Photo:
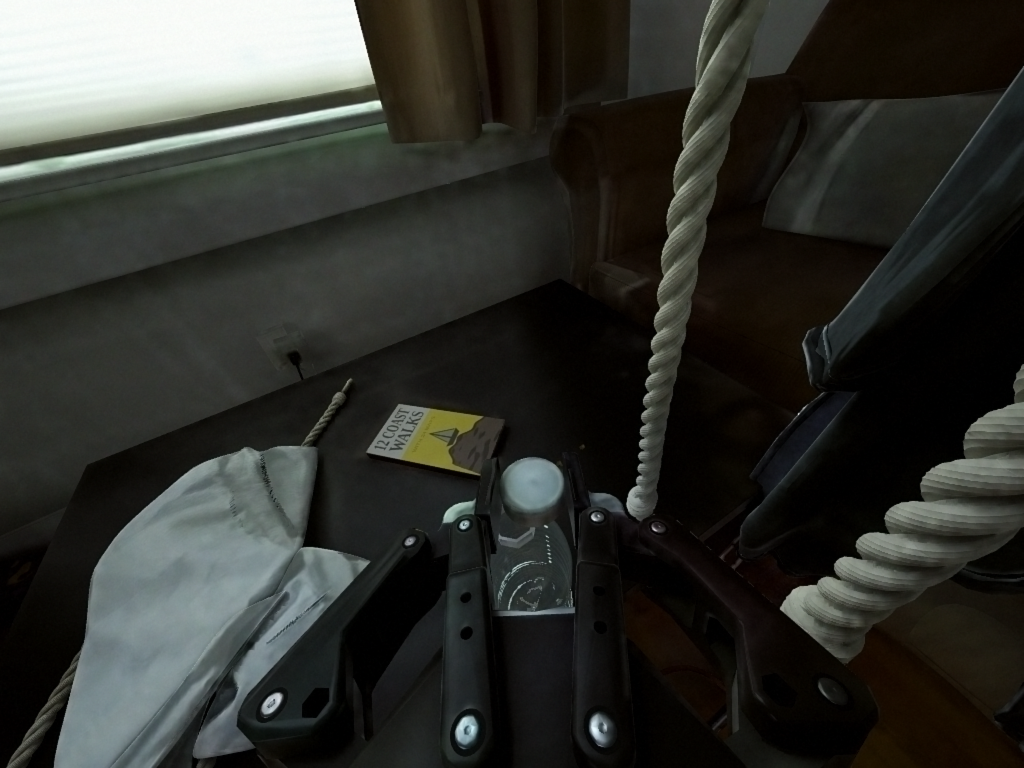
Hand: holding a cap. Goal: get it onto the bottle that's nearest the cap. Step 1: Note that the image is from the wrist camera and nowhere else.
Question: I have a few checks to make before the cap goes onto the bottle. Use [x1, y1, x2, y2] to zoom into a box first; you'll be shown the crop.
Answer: [470, 410, 640, 580]
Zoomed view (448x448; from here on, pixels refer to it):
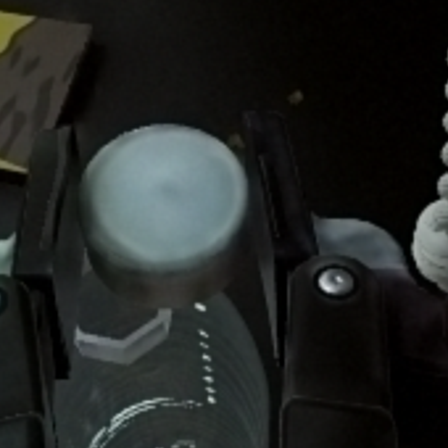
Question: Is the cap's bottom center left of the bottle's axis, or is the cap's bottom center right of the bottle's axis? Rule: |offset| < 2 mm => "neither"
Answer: right
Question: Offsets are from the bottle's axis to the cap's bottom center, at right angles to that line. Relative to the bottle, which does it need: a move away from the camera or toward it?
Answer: away
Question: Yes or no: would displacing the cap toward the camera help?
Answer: No
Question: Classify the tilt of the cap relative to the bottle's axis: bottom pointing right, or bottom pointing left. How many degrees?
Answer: 0 deg
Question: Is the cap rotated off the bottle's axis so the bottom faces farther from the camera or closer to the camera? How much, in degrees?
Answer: 4 deg closer
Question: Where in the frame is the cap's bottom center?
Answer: (167, 230)
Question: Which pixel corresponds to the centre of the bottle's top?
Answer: (113, 287)
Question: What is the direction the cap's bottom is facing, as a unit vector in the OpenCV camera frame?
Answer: [0.13, 0.77, 0.63]
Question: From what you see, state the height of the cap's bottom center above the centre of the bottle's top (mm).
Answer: 28.2
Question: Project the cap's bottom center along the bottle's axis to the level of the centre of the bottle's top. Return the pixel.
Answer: (178, 300)
